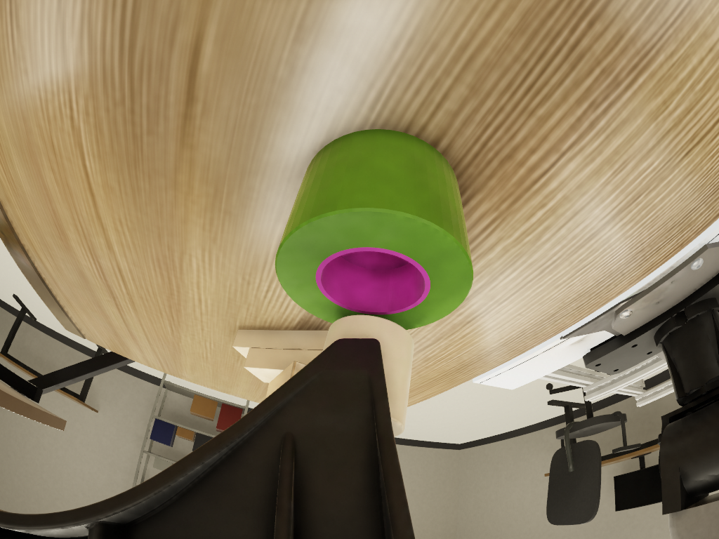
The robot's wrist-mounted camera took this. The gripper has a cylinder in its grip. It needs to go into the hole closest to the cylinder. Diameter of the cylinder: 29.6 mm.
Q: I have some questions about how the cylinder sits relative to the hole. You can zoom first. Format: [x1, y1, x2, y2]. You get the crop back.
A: [290, 220, 480, 410]
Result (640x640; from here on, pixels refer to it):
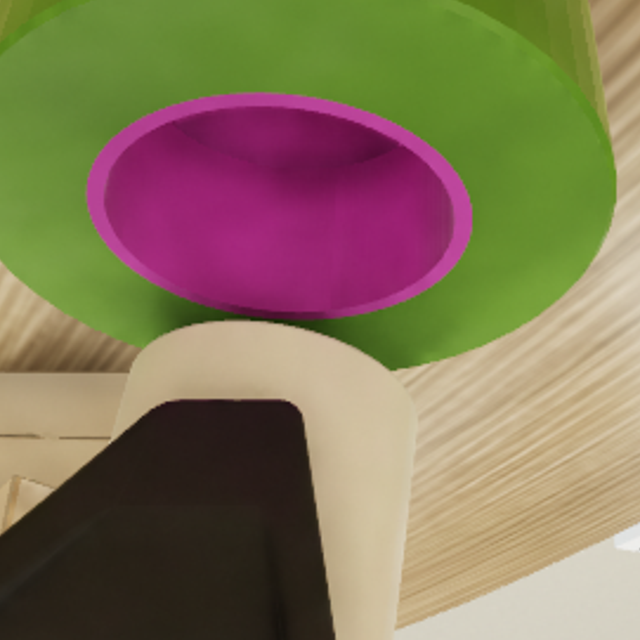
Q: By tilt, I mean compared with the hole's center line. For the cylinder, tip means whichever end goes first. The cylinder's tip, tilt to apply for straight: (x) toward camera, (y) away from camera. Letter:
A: x
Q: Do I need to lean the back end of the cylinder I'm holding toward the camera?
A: No.
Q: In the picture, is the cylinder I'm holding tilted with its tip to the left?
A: No
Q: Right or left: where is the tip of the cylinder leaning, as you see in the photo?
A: right
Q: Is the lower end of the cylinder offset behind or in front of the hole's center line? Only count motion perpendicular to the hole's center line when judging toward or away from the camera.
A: Behind
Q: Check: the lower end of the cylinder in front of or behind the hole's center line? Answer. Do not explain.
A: Behind
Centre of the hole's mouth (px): [278, 221]
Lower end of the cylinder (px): [272, 405]
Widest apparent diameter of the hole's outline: 352 px
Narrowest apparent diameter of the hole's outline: 203 px
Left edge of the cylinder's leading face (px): [130, 380]
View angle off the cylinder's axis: 57.9°
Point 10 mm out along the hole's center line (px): [269, 318]
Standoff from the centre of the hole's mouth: 7.5 mm
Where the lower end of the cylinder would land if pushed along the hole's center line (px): [278, 341]
